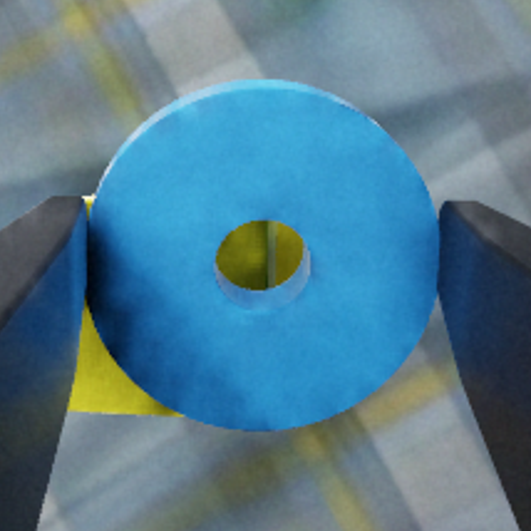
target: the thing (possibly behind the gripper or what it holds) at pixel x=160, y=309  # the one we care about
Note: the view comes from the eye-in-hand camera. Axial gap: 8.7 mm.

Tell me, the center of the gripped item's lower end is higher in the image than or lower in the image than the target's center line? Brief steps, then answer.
Leading end at [258, 245], target at [160, 309]
Gap along the axis ≈ 8.7 mm
Pushed straight on, it lands at [262, 239]
Its miss has a component of 72.0 px toward the top of the picture
Scale that way ≈ 7.22 px/mm
Offset = 72.0 / 7.22 = 10.0 mm
Answer: higher
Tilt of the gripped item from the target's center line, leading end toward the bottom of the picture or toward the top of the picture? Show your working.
Leading end at [258, 245]
10 mm back along its center line: [264, 274]
If it were straight, that would be at [252, 254]
The difference has a component of 20.5 px toward the bottom of the picture
At about 8.51 px/mm, that's 20.5 / 8.51 = 2.4 mm
Its rear end leans asin(2.4 / 10) = 14° that way, so its leading end points toward the top of the picture
Answer: up
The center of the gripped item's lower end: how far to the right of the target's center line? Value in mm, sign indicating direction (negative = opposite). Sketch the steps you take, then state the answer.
Leading end at [258, 245], target at [160, 309]
Gap along the axis ≈ 8.7 mm
Pushed straight on, it lands at [262, 239]
Its miss has a component of 101.4 px to the right
Scale that way ≈ 7.1 px/mm
Offset = 101.4 / 7.1 = 14.3 mm
Answer: 14.3
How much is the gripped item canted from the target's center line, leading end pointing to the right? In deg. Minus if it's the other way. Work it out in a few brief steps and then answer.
Leading end at [258, 245]
10 mm back along its center line: [264, 274]
If it were straight, that would be at [252, 254]
The difference has a component of 11.8 px to the right
At about 8.42 px/mm, that's 11.8 / 8.42 = 1.4 mm
Its rear end leans asin(1.4 / 10) = 8° that way, so its leading end points to the left
Answer: -8
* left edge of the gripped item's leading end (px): [87, 251]
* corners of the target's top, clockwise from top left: [60, 198], [271, 206], [265, 425], [51, 411]
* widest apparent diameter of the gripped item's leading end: 339 px
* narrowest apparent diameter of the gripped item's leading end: 321 px
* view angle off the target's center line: 14°
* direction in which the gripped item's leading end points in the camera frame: [-0.03, -0.18, 0.98]
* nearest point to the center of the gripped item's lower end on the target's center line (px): [149, 321]
